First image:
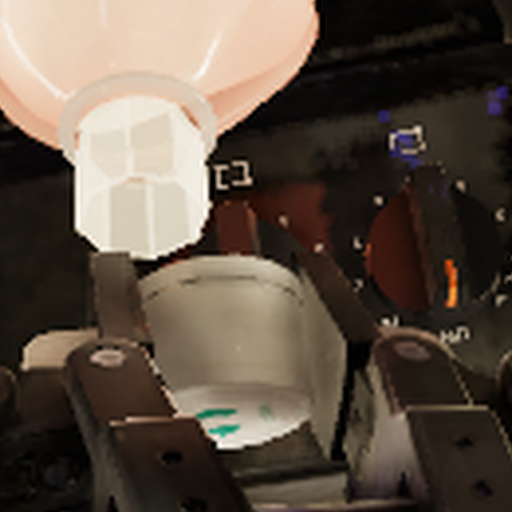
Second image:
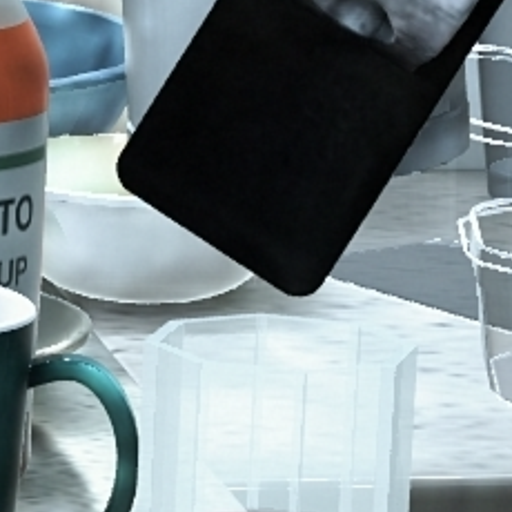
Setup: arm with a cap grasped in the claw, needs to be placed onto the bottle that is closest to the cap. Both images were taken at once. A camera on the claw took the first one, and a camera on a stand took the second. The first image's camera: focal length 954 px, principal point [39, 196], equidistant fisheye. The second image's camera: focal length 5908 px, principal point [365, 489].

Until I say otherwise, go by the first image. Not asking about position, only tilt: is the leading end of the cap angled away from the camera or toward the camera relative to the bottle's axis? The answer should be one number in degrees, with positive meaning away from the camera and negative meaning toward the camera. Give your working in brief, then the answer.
If it were straight, the cap would be seen about 56° from end-on
It's seen about 62° from end-on
Its tail end leans 62 - 56 = 6° away from the camera, so its leading end points toward the camera
Answer: -6
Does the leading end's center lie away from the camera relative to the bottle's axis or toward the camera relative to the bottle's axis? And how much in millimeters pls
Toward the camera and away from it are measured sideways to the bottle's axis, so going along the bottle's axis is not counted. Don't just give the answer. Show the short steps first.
The first image: leading end at [213, 299], bottle at [141, 218]
The second image: leading end at [300, 157], bottle at [281, 341]
Let g be the gap along the axis, d the offset away from the first image's camera, and s the offset to the right in the first image
s ≈ 12.2 mm
In the first image it looks 15.0 mm out along the axis: 0.77 g + 0.63 d - 0.03 s = 15.0
In the second image it looks 1.1 mm across the axis (right is positive): -1.0 d + 0.06 s = 1.1
Solving: g = 20.3 mm, d = -0.4 mm
Answer: 0.4 mm toward
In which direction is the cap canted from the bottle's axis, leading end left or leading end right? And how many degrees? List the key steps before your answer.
Leading end at [213, 299]
20 mm back along its center line: [224, 403]
If it were straight, that would be at [222, 398]
The difference has a component of 1.5 px right
At about 5.98 px/mm, that's 1.5 / 5.98 = 0.3 mm
Its tail end leans asin(0.3 / 20) = 1° that way, so its leading end points left
Answer: 1 degree left
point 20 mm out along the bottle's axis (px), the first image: [145, 305]
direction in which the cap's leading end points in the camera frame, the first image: [0.00, -0.82, 0.58]
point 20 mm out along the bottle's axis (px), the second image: [290, 133]
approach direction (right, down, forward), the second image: [-0.04, 0.97, 0.24]
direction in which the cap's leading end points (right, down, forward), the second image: [0.06, 0.96, 0.26]
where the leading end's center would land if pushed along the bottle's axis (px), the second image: [292, 370]
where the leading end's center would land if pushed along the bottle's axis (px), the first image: [204, 212]
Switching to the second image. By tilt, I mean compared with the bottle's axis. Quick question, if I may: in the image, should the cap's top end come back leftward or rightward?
It should come back 6° rightward.
